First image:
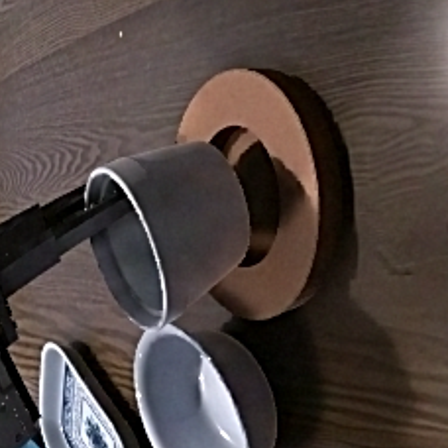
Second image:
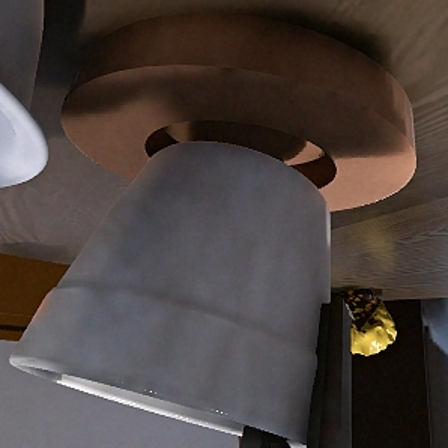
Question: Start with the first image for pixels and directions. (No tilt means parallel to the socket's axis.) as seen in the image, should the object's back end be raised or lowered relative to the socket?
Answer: it should be raised.
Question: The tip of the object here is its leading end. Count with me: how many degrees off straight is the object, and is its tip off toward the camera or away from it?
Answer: 6.8 degrees, toward the camera.
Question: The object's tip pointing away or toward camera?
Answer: toward
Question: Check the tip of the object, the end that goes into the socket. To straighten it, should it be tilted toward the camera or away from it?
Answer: Away from it
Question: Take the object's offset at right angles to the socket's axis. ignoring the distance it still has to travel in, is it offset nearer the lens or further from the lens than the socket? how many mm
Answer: further from the lens, 4.4 mm
